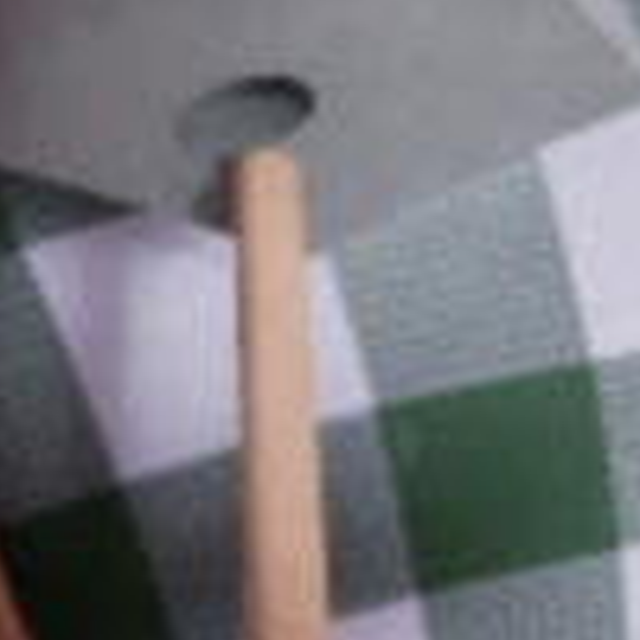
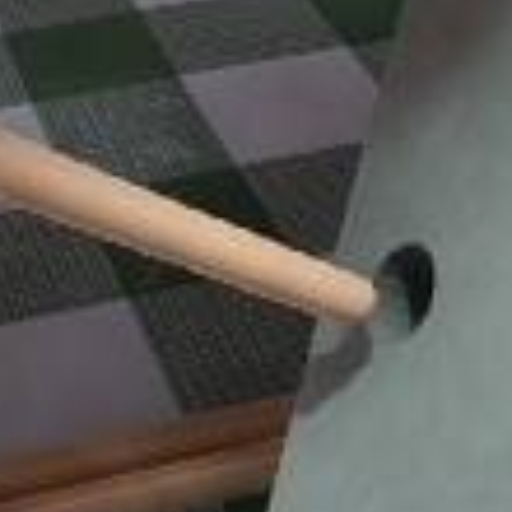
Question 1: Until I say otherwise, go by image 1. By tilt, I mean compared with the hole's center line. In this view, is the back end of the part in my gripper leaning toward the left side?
Yes
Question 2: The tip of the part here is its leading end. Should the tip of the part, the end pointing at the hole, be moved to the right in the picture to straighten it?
No
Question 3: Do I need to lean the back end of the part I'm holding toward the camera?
Yes.
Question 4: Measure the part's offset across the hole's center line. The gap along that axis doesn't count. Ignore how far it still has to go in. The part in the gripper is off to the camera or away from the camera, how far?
Away from the camera, 2.0 mm.
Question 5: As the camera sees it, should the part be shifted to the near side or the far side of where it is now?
the near side
